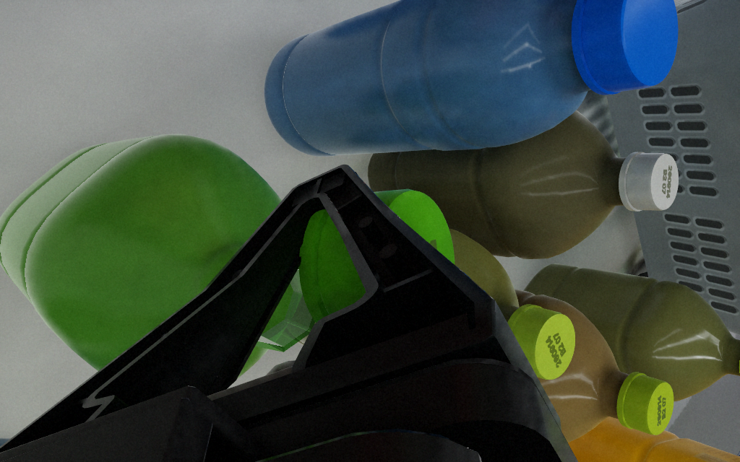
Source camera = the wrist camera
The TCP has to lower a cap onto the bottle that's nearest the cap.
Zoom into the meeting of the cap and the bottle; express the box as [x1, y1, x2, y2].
[90, 70, 470, 450]
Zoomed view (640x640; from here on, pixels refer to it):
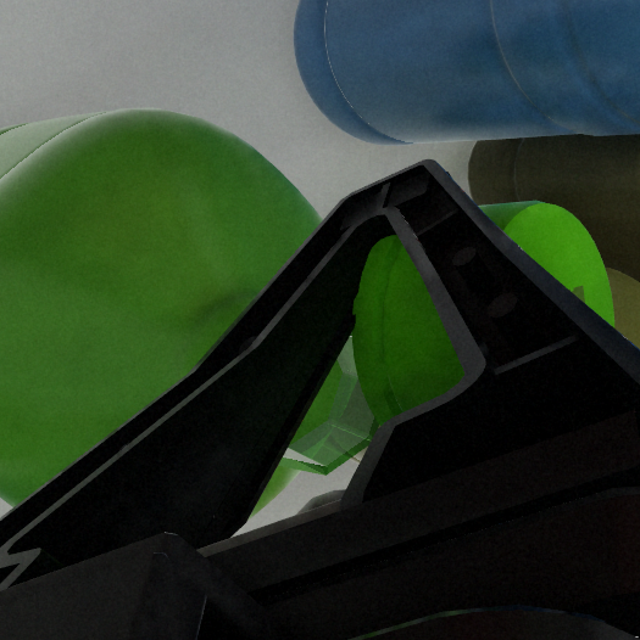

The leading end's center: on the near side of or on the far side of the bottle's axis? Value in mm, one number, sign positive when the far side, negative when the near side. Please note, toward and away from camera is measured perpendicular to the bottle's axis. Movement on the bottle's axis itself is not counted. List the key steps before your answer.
Leading end at [439, 330], bottle at [322, 396]
Gap along the axis ≈ 34.4 mm
Pushed straight on, it lands at [314, 303]
Its miss has a component of 36.0 px to the near side
Scale that way ≈ 5.53 px/mm
Offset = 36.0 / 5.53 = 6.5 mm
=> -6.5

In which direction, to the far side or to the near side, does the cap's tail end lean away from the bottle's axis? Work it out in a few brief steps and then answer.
Leading end at [439, 330]
10 mm back along its center line: [502, 328]
If it were straight, that would be at [486, 340]
The difference has a component of 14.3 px to the far side
At about 6.36 px/mm, that's 14.3 / 6.36 = 2.2 mm
Its tail end leans asin(2.2 / 10) = 13° that way, so its leading end points to the near side
=> far side

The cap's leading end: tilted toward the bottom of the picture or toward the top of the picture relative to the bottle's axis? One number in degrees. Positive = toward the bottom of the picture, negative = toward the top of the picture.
+12

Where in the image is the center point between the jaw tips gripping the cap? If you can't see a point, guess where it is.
[458, 279]

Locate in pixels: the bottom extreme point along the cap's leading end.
[422, 456]

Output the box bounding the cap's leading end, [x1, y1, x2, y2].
[351, 206, 510, 457]

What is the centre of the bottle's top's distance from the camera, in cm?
15.9 cm

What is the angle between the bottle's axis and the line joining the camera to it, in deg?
31

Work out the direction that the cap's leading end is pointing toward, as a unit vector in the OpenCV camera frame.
[-0.80, 0.06, 0.60]
